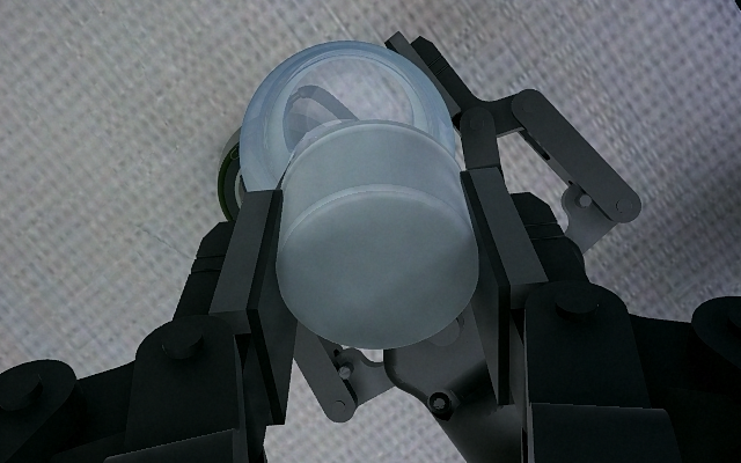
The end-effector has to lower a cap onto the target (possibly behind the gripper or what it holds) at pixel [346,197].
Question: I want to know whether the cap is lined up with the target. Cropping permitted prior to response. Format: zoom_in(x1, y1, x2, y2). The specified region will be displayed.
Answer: zoom_in(150, 80, 530, 460)
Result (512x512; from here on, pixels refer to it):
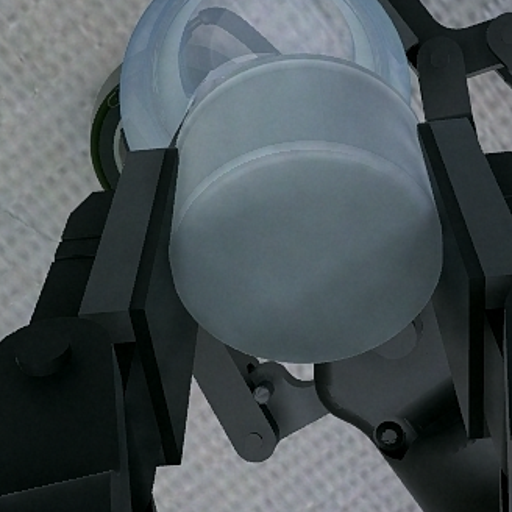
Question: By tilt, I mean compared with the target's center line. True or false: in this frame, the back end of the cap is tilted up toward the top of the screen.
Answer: False
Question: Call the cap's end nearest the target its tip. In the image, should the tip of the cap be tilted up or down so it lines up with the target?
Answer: down
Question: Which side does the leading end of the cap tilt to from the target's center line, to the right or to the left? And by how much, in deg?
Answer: 0 degrees
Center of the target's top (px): (263, 158)
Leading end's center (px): (300, 168)
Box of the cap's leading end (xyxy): [174, 52, 427, 268]
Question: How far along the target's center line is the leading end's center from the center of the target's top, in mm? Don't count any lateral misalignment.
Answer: Hard to tell from nearly end-on: roughly 0 to 10 mm. A side view would settle it.
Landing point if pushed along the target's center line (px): (299, 158)
